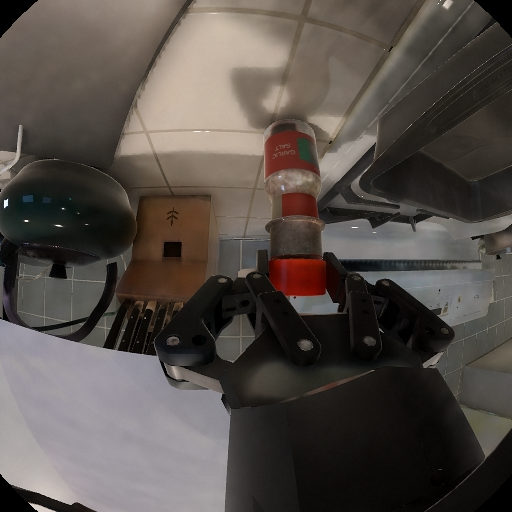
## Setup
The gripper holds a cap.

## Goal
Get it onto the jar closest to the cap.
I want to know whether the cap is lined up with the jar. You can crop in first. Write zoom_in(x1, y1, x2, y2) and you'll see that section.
zoom_in(260, 210, 370, 320)
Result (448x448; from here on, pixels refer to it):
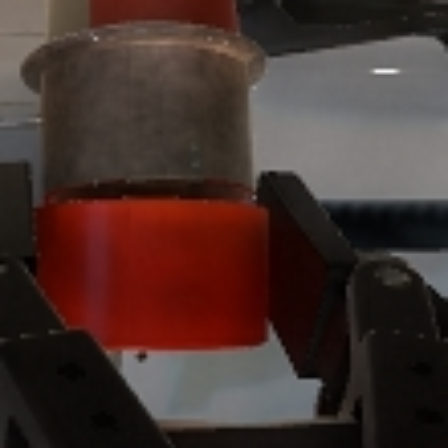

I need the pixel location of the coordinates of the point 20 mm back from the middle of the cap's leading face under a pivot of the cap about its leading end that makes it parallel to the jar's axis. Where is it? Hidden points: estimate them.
(150, 324)

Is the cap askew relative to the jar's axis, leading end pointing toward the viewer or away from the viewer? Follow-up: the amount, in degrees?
toward, 4°

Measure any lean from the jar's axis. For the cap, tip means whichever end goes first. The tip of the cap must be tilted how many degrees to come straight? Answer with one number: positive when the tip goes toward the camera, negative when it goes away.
-4°

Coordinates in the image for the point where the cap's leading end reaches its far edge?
(148, 220)

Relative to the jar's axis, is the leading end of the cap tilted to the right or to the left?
right

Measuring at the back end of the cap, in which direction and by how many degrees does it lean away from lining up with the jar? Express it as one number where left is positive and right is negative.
+2°

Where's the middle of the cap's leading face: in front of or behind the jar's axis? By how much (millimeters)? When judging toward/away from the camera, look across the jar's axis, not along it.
Unclear from this view: probably between 5 mm in front and 13 mm behind. I'd look again from closer, or from another side.

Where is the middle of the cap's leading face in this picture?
(147, 211)

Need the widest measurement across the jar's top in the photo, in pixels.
214 px

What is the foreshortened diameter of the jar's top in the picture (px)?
37 px

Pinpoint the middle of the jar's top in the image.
(149, 198)

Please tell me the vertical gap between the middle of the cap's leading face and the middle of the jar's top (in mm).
2 mm

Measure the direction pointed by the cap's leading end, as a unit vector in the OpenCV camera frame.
[0.02, -0.99, 0.12]

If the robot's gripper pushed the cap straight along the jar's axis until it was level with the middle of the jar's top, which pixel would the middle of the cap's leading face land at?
(147, 200)
